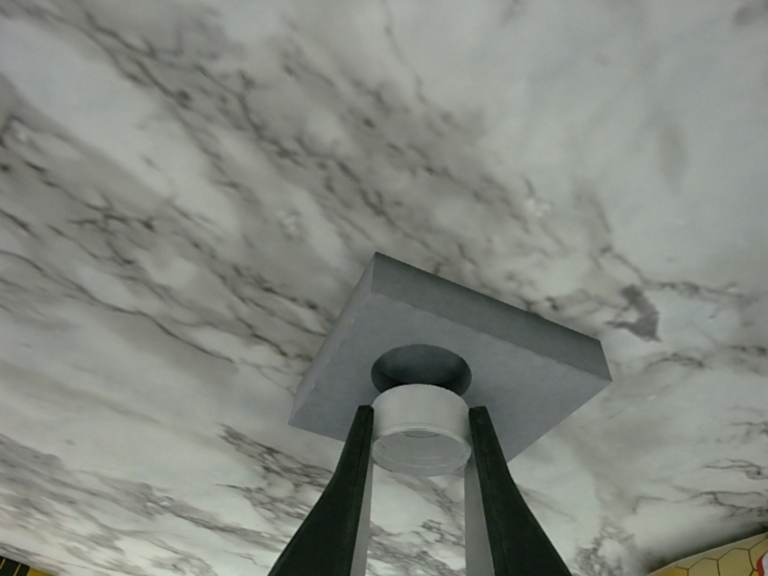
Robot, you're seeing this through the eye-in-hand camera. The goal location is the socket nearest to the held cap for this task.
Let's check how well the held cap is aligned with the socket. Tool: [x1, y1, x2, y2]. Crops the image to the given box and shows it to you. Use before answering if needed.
[340, 310, 520, 490]
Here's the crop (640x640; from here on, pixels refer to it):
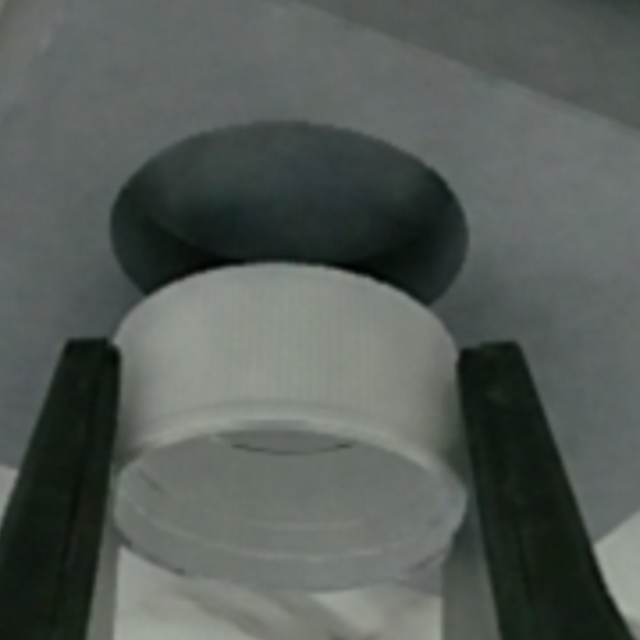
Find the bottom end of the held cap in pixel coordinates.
(284, 352)
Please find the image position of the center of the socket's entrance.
(287, 239)
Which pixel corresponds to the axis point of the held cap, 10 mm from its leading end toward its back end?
(282, 458)
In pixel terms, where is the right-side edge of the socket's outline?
(468, 246)
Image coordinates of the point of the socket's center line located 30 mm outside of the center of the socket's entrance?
(279, 552)
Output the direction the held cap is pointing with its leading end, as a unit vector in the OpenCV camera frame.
[0.06, -0.73, 0.68]
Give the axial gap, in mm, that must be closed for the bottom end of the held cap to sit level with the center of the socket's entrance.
9 mm
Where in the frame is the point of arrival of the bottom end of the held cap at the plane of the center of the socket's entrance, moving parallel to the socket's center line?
(286, 269)
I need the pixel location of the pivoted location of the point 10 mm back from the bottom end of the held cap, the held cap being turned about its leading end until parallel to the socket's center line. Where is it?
(281, 454)
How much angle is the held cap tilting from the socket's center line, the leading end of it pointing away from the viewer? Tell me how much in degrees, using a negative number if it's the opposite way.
-4
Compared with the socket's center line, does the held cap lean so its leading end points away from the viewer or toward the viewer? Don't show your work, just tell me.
toward
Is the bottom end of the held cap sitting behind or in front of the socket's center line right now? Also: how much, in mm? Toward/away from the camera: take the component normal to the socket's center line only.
behind, 4 mm
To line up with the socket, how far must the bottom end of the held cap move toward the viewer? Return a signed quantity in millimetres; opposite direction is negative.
4
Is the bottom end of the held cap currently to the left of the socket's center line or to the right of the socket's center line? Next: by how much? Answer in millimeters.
0 mm
